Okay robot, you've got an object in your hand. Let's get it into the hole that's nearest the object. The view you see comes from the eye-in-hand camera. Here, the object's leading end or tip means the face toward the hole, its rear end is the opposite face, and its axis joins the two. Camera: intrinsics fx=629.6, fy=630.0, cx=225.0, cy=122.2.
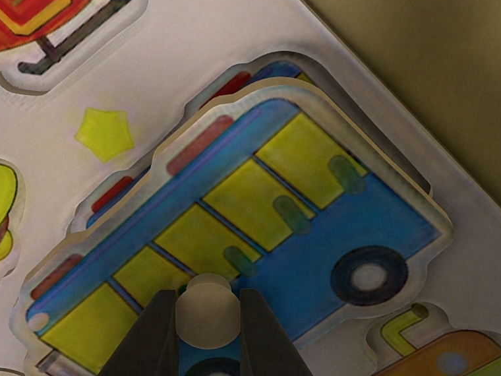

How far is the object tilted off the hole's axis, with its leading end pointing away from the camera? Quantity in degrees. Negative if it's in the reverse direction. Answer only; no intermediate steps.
-2

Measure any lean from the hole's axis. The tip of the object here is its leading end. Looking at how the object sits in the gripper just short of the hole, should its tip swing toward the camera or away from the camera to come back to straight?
Its tip should swing 2° away from the camera.

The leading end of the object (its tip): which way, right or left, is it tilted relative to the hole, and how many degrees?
Left, 11°

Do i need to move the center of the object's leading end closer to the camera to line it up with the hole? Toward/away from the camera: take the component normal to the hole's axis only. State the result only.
No

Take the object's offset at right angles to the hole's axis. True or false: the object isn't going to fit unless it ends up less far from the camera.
False

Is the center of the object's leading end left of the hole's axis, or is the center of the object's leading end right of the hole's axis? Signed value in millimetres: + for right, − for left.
0.5
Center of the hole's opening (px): (225, 230)
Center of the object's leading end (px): (211, 283)
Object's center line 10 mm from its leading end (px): (210, 323)
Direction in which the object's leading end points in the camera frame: [0.00, -0.44, 0.90]
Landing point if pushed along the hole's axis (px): (231, 219)
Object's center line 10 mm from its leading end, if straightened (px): (200, 319)
